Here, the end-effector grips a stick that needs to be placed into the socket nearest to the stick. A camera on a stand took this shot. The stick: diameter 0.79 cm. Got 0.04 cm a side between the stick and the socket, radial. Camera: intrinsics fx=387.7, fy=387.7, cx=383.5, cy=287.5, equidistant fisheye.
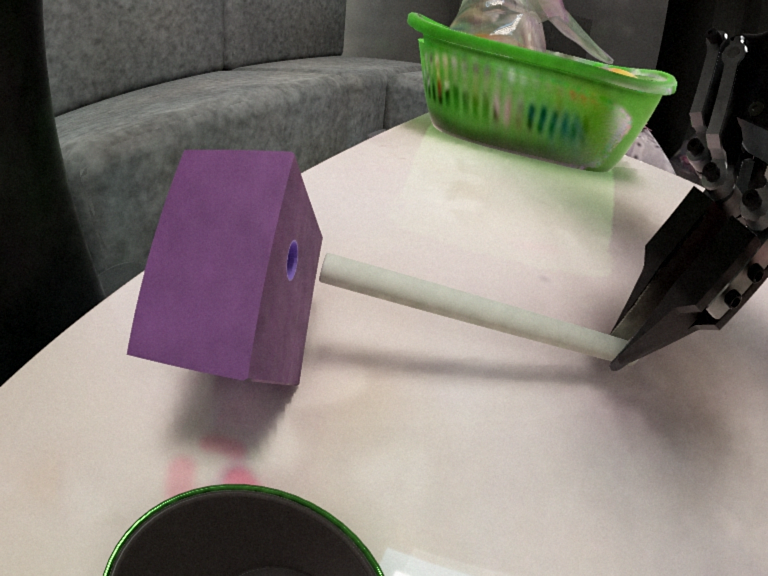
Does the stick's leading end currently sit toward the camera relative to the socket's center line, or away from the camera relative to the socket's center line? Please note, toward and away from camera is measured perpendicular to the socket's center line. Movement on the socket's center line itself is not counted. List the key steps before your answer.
Leading end at (322, 266), socket at (292, 260)
Gap along the axis ≈ 5.1 mm
Pushed straight in, it lands at (303, 264)
Its miss has a component of 11.3 px away from the camera
Scale that way ≈ 0.98 px/mm
Offset = 11.3 / 0.98 = 11.5 mm
Answer: Away
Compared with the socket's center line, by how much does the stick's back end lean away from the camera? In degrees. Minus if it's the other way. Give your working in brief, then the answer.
If it were straight, the stick would be seen about 80° from end-on
It's seen about 87° from end-on
Its back end leans 87 - 80 = 7° away from the camera, so its leading end points toward the camera
Answer: 7
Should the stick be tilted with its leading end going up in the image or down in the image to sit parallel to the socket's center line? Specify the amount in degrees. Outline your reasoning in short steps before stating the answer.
Leading end at (322, 266)
50 mm back along its center line: (498, 316)
If it were straight, that would be at (512, 289)
The difference has a component of 29.6 px down in the image
At about 3.69 px/mm, that's 29.6 / 3.69 = 8.0 mm
Its back end leans asin(8.0 / 50) = 9° that way, so its leading end points up in the image
Answer: Down, 9°
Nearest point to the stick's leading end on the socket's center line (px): (313, 262)
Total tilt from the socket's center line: 12°
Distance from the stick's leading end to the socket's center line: 11.5 mm
